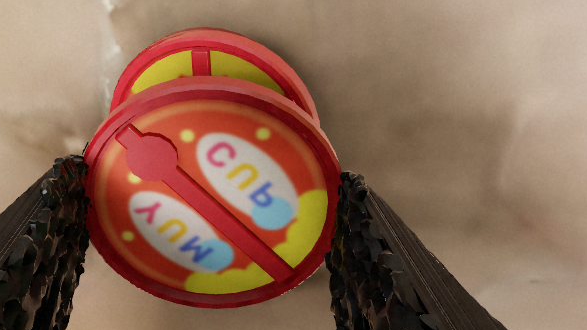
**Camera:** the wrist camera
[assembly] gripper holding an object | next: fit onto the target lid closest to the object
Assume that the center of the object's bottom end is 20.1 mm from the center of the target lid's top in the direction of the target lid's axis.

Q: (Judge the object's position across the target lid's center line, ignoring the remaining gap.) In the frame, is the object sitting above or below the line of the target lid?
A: Below
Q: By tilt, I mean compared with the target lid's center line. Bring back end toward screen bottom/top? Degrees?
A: Toward screen top, 4°
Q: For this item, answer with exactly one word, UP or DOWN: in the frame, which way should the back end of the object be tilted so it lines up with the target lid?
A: UP
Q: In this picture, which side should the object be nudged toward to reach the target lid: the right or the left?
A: It should be nudged toward the left.
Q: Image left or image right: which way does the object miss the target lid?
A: Image right
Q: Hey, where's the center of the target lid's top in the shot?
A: (205, 143)
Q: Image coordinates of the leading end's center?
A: (208, 195)
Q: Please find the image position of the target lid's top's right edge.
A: (319, 160)
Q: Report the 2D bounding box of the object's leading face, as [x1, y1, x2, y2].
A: [82, 75, 342, 295]
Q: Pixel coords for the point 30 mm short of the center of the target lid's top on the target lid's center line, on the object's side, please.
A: (159, 209)
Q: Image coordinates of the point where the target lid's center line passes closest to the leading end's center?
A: (176, 184)
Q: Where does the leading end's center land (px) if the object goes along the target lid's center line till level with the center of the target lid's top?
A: (232, 151)
